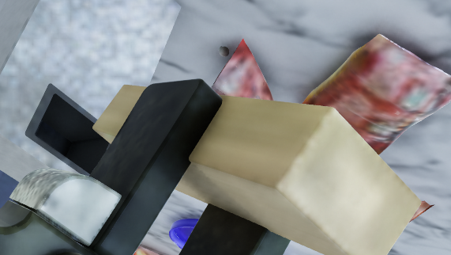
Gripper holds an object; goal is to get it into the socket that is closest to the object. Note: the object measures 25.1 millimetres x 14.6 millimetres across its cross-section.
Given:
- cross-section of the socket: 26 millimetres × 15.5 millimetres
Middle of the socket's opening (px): (74, 135)
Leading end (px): (140, 134)
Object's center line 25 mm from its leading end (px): (187, 147)
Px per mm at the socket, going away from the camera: 2.5
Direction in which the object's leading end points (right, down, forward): [-0.35, -0.16, 0.92]

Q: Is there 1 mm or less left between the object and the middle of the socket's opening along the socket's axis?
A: No
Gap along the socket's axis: 34.4 mm
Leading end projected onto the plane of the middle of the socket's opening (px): (67, 144)
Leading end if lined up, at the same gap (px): (148, 124)

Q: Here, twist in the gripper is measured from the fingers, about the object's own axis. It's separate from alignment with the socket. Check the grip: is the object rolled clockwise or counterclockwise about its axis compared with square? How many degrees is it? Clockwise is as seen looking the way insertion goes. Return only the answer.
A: 0 degrees

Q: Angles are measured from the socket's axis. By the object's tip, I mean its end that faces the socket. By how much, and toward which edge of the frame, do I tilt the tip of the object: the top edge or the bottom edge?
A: 10° toward the bottom edge

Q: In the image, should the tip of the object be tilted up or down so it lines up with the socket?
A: down

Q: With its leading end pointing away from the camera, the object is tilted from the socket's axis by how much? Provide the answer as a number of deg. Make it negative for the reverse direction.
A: 19

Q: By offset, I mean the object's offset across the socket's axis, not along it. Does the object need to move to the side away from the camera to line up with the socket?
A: Yes

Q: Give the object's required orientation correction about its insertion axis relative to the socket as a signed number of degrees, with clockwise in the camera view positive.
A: -4°

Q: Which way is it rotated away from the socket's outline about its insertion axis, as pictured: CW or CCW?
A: CW

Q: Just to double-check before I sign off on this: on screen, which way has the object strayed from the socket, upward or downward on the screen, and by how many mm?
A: Downward, 2.3 mm

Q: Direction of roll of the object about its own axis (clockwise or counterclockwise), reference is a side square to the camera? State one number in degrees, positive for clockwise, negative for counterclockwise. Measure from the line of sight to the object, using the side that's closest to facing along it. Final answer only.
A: 22
